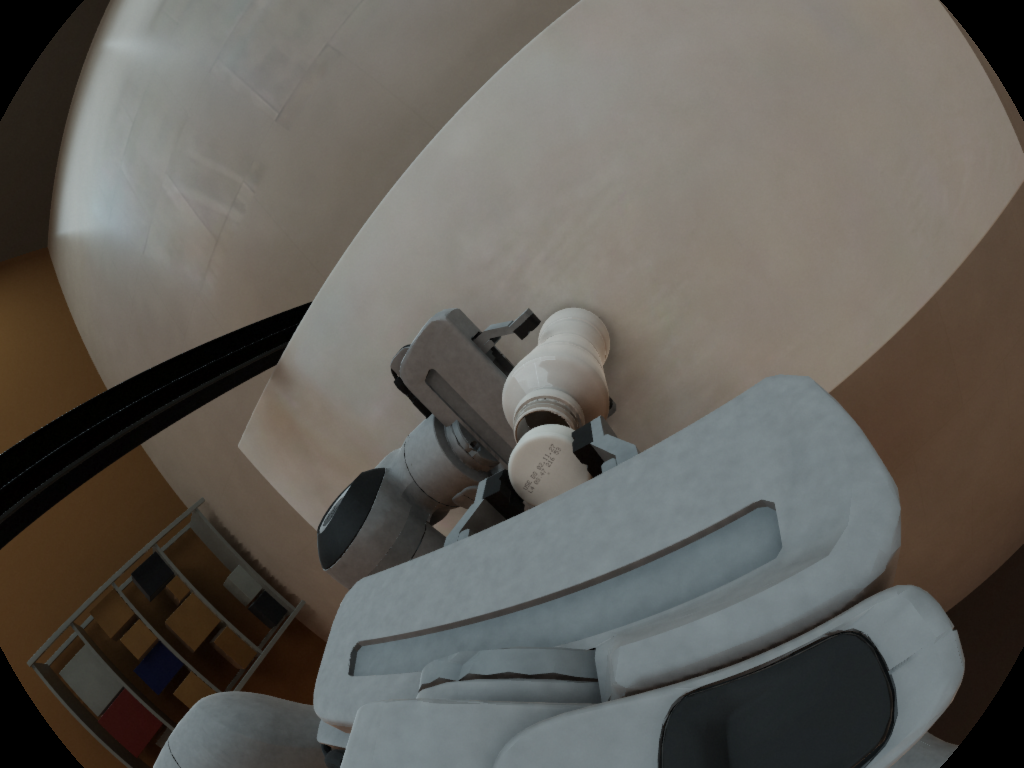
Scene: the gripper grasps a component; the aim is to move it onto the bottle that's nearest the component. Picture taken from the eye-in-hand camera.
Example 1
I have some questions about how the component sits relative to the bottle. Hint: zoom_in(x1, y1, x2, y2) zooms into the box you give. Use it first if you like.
zoom_in(460, 370, 620, 530)
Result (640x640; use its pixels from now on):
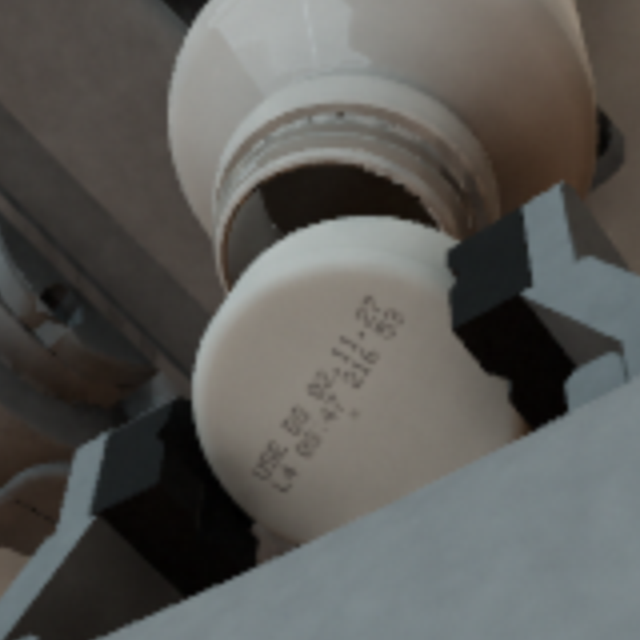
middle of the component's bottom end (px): (375, 372)
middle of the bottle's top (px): (336, 267)
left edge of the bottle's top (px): (215, 232)
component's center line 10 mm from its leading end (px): (360, 407)
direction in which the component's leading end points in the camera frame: [0.26, -0.20, 0.94]
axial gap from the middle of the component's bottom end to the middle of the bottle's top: 24.8 mm
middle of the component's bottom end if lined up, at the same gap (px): (301, 372)
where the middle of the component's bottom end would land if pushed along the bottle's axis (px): (403, 266)

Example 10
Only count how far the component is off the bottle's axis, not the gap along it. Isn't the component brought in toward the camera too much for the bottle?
Yes

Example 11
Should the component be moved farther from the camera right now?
Yes

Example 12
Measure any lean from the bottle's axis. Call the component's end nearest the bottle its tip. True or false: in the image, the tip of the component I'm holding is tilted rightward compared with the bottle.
True

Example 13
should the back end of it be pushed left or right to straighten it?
right

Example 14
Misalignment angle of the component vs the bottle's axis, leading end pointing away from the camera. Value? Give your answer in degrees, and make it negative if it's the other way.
+10
